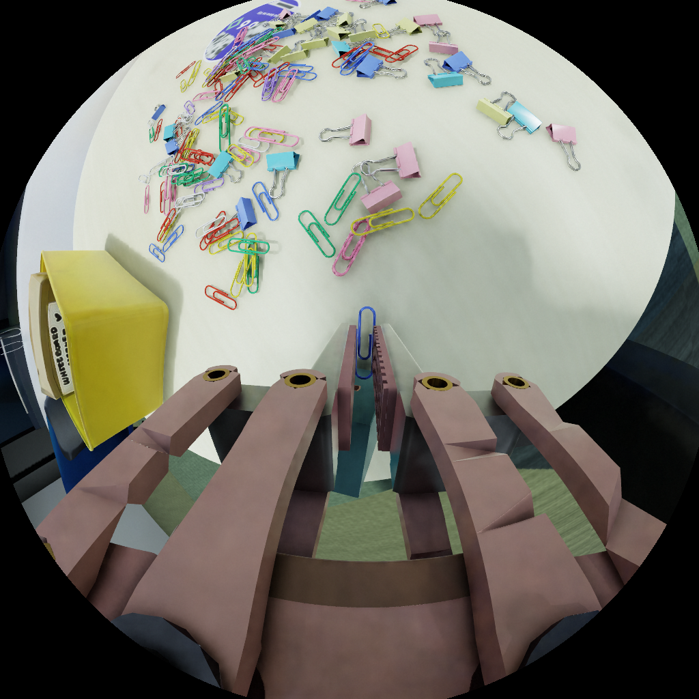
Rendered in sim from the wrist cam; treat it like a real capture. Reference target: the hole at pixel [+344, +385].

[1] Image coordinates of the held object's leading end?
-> [363, 379]

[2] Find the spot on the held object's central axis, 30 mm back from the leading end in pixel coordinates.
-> [365, 314]

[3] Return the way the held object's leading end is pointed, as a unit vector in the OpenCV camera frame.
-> [-0.01, 0.96, 0.28]

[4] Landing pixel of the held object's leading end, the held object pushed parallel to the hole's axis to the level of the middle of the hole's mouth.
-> [362, 387]

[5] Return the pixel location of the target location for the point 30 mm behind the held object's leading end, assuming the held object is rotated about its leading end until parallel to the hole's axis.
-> [370, 314]

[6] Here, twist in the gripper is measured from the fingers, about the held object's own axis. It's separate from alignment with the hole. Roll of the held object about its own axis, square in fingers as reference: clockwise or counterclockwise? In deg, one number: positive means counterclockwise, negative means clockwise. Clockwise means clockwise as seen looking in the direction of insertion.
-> -3

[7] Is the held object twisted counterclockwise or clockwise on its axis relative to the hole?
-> Counterclockwise

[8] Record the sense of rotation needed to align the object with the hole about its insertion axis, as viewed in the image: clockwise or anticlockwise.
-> clockwise

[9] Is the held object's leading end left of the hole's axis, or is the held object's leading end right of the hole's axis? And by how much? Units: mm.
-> Right, 8.2 mm

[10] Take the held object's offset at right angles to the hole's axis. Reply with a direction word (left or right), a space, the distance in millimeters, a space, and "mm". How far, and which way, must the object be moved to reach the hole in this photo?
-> left 8.2 mm

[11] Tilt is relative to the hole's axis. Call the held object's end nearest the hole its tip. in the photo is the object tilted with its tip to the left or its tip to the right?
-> right

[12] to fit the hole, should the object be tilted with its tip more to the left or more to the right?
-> left
